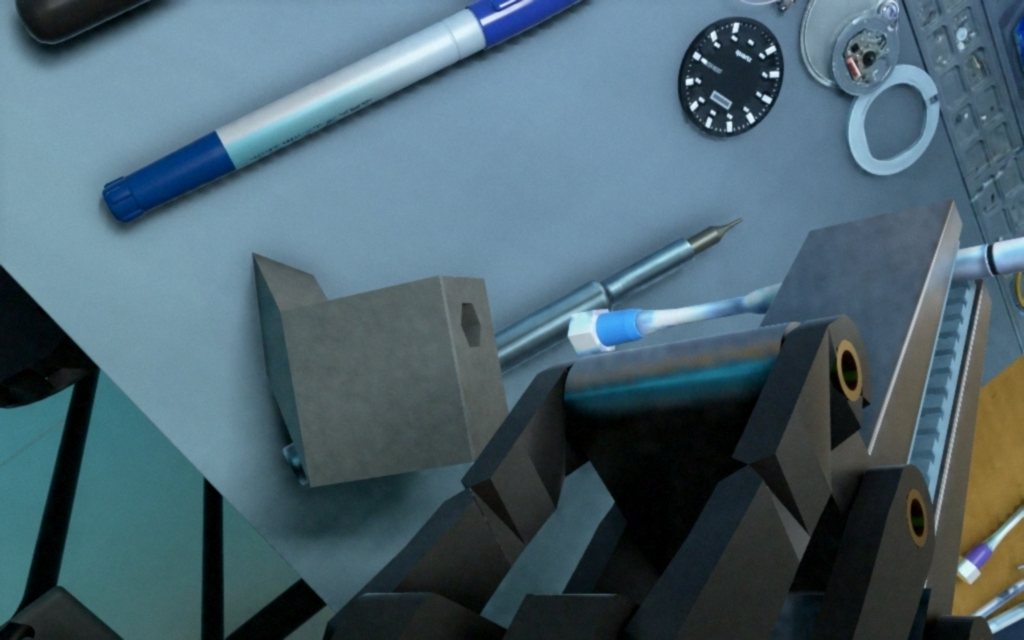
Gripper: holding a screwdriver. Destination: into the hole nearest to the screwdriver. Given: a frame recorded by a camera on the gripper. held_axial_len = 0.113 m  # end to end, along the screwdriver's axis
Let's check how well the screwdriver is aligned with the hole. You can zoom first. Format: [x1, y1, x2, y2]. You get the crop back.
[450, 150, 850, 550]
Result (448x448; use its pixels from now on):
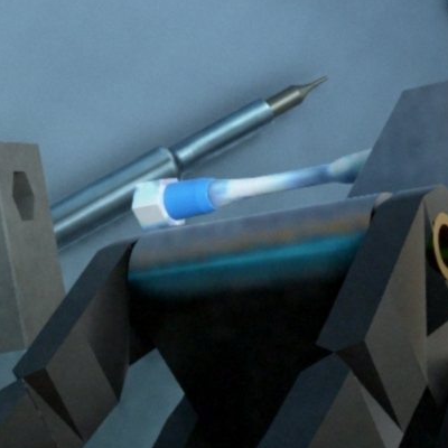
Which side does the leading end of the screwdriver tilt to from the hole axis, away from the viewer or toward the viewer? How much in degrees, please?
away, 18°
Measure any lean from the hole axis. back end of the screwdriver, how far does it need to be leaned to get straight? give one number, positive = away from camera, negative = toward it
+18°
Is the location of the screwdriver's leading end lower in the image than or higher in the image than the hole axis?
lower
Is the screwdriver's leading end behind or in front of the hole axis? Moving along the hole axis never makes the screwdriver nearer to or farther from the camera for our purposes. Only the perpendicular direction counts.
behind
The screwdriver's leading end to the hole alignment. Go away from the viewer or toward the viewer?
toward
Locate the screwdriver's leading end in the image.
(146, 206)
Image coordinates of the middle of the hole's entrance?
(23, 196)
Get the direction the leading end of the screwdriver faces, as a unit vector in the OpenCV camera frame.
[-0.77, 0.16, 0.62]
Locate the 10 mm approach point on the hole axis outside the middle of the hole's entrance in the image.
(73, 185)
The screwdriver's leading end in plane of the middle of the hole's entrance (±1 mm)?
no
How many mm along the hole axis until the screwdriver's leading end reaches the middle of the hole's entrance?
22 mm
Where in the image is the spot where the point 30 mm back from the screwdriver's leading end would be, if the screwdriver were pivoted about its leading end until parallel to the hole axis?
(313, 174)
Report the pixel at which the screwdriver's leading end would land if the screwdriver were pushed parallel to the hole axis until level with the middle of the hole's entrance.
(33, 228)
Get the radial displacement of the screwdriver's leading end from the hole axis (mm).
6 mm
